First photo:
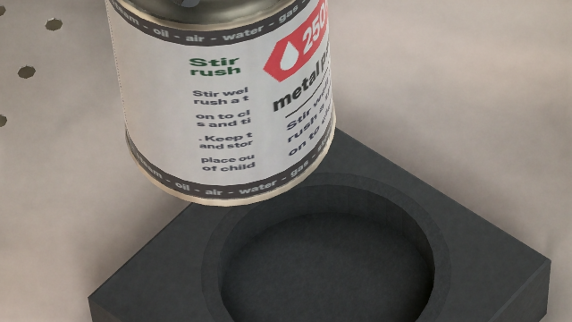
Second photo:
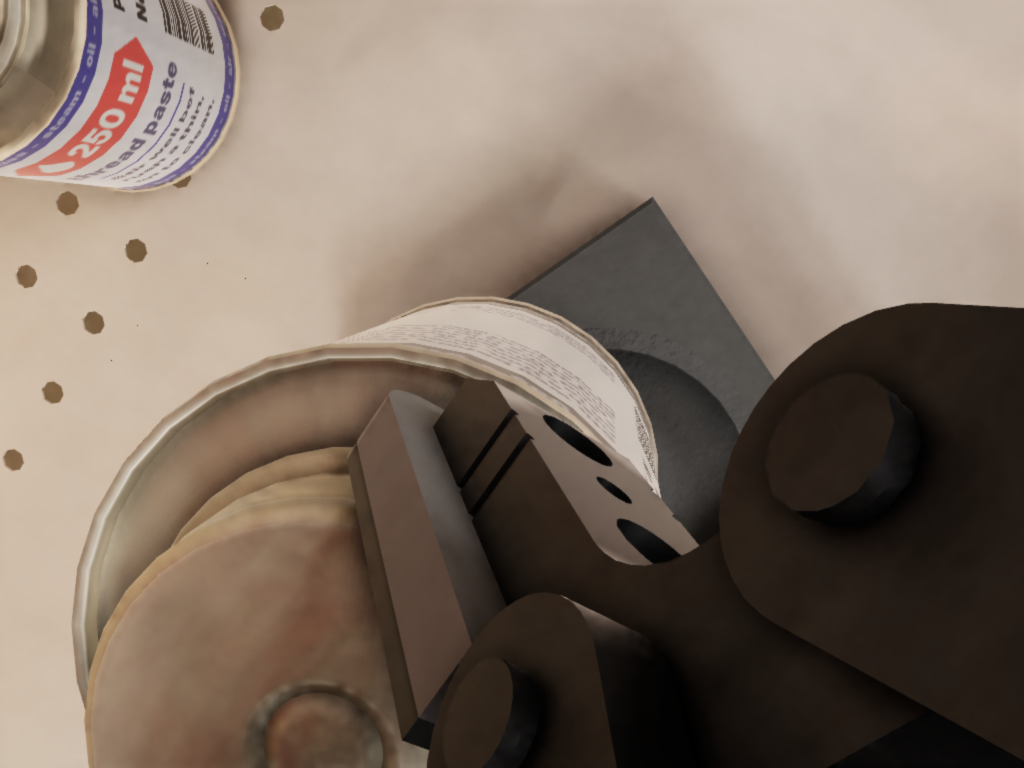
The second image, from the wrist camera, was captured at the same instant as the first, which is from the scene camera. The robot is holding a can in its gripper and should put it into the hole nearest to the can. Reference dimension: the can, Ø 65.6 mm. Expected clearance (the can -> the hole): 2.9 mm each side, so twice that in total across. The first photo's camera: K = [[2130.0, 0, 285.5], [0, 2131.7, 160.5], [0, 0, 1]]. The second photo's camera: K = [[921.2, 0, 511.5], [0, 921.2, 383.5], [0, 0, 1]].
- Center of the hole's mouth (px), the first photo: [325, 269]
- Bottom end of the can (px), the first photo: [230, 123]
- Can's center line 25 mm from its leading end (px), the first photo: [224, 70]
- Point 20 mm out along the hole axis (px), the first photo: [324, 232]
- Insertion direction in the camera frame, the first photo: [0.04, 0.63, 0.77]
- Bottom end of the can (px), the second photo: [481, 471]
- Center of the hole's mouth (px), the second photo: [605, 489]
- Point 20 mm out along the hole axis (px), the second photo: [606, 513]
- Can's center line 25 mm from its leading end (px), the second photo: [459, 509]
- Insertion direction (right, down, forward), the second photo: [0.10, -0.16, 0.98]
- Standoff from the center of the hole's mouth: 59.9 mm
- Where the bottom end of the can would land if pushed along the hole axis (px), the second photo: [512, 412]
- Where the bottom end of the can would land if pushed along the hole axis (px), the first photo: [241, 240]
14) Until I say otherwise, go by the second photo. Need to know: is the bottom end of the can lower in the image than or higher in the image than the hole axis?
Higher
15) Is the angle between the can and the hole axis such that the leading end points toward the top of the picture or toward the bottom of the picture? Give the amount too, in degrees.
0 deg
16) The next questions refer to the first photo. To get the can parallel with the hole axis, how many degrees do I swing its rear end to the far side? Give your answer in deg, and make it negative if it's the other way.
0
